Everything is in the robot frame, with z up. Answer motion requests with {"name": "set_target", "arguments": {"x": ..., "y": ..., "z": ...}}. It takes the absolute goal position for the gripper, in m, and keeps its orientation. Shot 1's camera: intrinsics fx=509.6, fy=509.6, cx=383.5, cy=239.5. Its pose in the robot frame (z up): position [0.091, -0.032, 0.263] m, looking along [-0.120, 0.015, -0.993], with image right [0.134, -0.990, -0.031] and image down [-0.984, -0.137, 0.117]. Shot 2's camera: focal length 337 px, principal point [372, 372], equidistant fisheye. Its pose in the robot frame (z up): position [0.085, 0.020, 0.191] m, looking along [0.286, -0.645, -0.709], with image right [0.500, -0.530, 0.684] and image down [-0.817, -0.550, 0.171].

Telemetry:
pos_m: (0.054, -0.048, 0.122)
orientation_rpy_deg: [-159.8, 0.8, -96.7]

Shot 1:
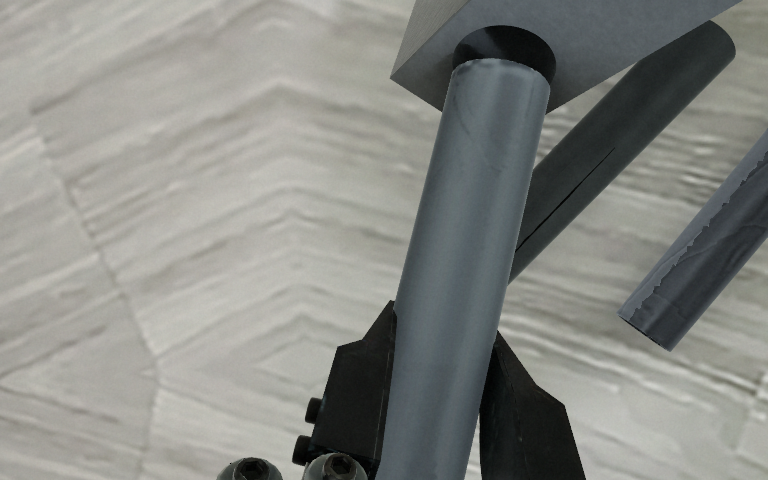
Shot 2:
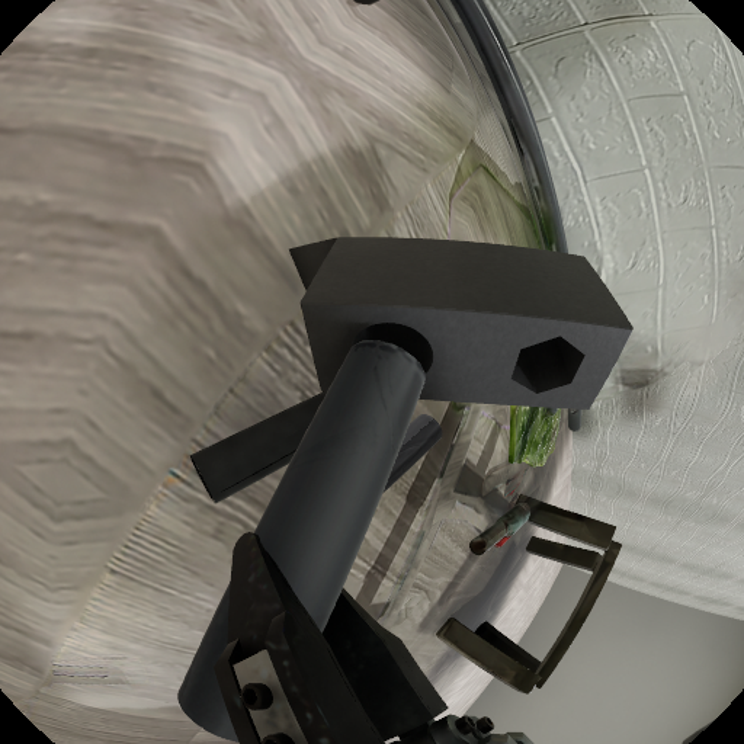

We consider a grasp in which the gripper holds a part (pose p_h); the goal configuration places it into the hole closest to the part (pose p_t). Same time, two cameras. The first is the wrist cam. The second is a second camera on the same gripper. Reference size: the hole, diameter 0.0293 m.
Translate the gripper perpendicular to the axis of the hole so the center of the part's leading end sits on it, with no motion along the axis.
{"name": "set_target", "arguments": {"x": 0.055, "y": -0.048, "z": 0.123}}

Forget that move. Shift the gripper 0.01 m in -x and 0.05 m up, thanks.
{"name": "set_target", "arguments": {"x": 0.044, "y": -0.048, "z": 0.172}}
